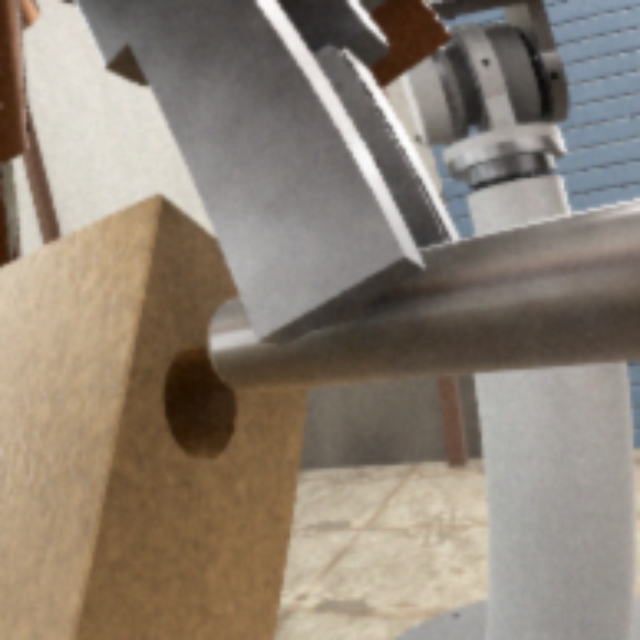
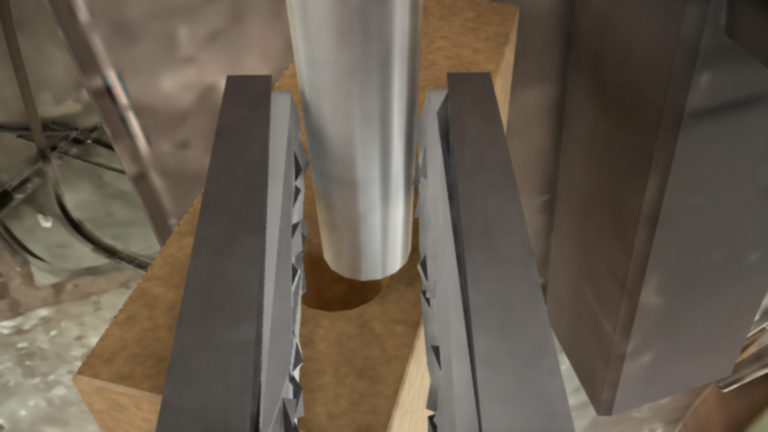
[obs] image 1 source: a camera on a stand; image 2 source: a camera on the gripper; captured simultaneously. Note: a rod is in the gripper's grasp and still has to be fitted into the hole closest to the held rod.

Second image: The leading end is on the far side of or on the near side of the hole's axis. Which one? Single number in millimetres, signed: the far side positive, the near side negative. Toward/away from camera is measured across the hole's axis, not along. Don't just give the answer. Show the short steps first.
The second image: leading end at x=367, y=255, hole at x=337, y=269
The first image: leading end at x=229, y=349, hole at x=202, y=402
Let g be the gap along the axis, d the offset away from the second image's camera, and s the offset to the right in the second image
s ≈ 4.2 mm
In the second image it looks 1.3 mm out along the axis: 0.68 g + 0.74 d - 0.02 s = 1.3
In the first image it looks -5.9 mm across the axis (down is positive): 1.0 d - 0.06 s = -5.9
Solving: g = 8.2 mm, d = -5.6 mm
=> -5.6
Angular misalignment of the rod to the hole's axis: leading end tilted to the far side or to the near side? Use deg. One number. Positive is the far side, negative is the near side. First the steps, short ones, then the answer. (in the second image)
Leading end at x=367, y=255
30 mm back along its center line: x=356, y=48
If it were straight, that would be at x=354, y=48
The difference has a component of 0.3 px to the far side
At about 5.22 px/mm, that's 0.3 / 5.22 = 0.1 mm
Its rear end leans asin(0.1 / 30) = 0° that way
=> 0
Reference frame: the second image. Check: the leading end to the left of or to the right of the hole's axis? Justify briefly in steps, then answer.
Leading end at x=367, y=255, hole at x=337, y=269
Gap along the axis ≈ 8.3 mm
Pushed straight in, it lands at x=369, y=297
Its miss has a component of 30.2 px right
Scale that way ≈ 7.21 px/mm
Offset = 30.2 / 7.21 = 4.2 mm
=> Right
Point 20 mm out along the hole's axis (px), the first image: x=338, y=386
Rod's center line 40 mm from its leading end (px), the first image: x=576, y=290
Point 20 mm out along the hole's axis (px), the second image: x=325, y=159
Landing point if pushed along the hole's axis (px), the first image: x=177, y=359
